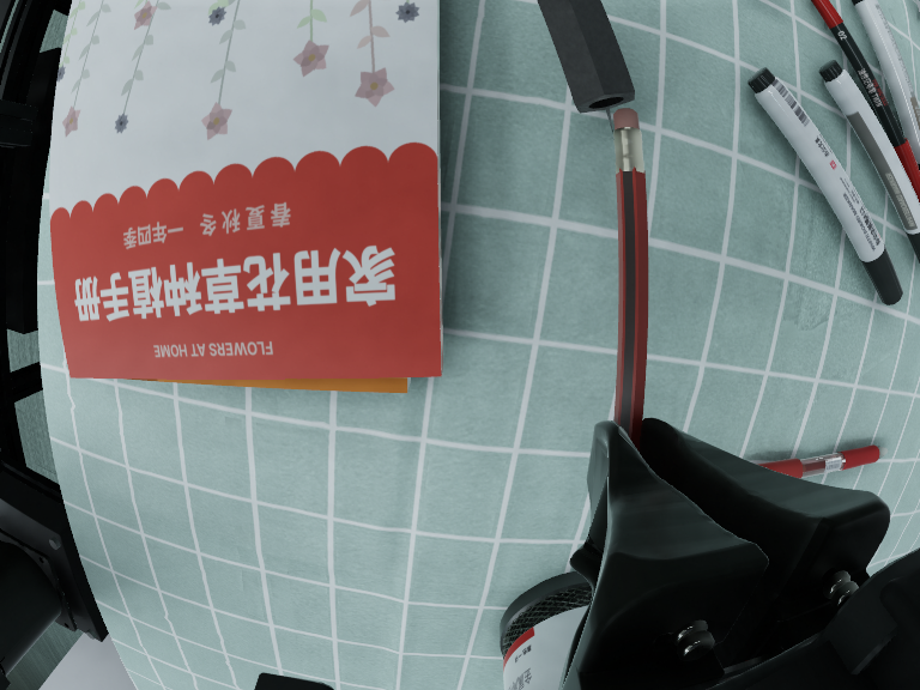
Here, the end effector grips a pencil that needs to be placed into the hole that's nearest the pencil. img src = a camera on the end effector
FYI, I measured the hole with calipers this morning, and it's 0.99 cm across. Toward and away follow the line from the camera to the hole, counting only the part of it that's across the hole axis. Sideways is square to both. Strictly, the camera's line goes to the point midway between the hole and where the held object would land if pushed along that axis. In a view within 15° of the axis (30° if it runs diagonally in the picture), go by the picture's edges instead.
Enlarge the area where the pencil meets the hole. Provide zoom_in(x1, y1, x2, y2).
zoom_in(530, 70, 670, 210)
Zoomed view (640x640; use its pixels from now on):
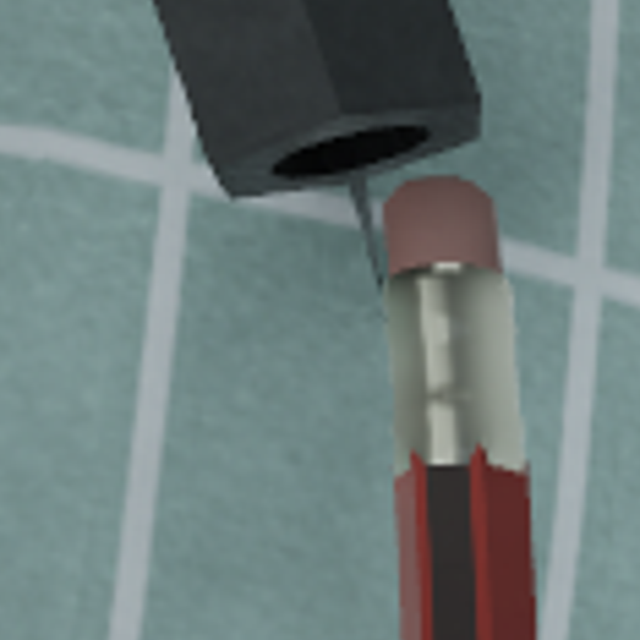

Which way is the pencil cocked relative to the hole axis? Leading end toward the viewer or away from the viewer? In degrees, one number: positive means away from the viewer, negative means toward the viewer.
12

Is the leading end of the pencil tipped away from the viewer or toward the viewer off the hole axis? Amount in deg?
Away, 12 degrees

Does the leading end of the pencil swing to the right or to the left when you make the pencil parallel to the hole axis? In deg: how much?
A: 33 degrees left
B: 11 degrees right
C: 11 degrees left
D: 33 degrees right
C

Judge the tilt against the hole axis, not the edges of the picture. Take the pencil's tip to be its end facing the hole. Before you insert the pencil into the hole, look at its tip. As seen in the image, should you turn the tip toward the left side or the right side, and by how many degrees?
The left side, 11 degrees

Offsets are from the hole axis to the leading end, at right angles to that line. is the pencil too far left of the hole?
no

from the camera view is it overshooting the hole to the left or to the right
to the right

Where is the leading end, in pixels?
(437, 192)

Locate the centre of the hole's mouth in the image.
(350, 152)

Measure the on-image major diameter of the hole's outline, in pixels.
164 px

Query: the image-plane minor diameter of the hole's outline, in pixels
36 px

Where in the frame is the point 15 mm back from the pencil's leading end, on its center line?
(457, 430)

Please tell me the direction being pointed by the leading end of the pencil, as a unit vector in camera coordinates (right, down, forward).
[-0.01, -0.99, -0.12]

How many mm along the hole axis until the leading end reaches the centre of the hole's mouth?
3.6 mm

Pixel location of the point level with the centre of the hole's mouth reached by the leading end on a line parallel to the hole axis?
(419, 136)

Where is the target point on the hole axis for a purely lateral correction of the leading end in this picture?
(368, 208)

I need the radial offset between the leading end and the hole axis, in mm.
4.3 mm
